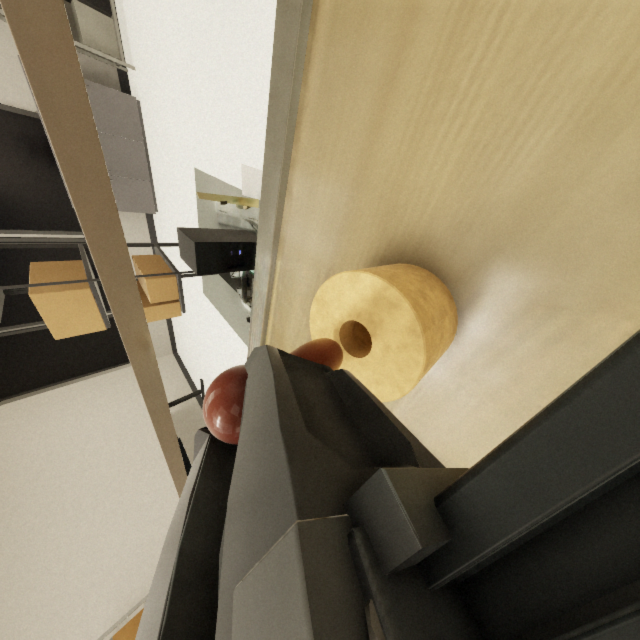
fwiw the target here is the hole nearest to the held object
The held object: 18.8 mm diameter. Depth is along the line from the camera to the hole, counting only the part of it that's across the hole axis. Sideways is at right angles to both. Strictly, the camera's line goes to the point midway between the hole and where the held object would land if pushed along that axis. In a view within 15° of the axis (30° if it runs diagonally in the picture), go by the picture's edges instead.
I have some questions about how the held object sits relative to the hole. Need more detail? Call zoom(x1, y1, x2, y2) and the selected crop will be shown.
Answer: zoom(270, 280, 400, 410)
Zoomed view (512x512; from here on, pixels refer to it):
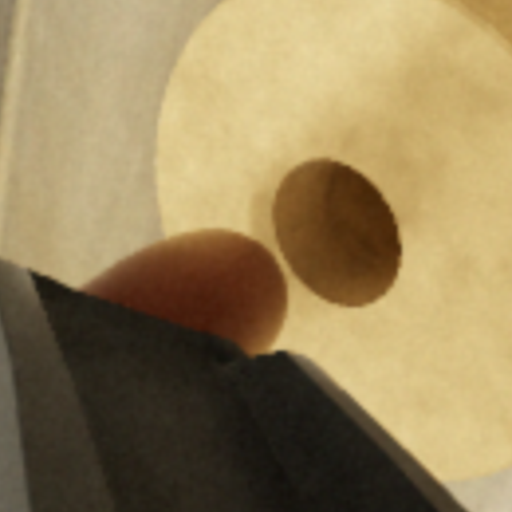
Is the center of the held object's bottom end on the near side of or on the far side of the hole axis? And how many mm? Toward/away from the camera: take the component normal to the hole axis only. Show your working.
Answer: Leading end at x=230, y=291, hole at x=333, y=233
Gap along the axis ≈ 10.0 mm
Pushed straight in, it lands at x=277, y=266
Its miss has a component of 64.1 px to the far side
Scale that way ≈ 5.32 px/mm
Offset = 64.1 / 5.32 = 12.0 mm
Answer: far side, 12.0 mm
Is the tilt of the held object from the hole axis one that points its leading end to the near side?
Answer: no
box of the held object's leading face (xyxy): [172, 229, 291, 354]
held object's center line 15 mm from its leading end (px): x=188, y=315
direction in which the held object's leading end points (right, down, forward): [0.37, -0.04, 0.93]
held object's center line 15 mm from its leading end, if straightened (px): x=146, y=335
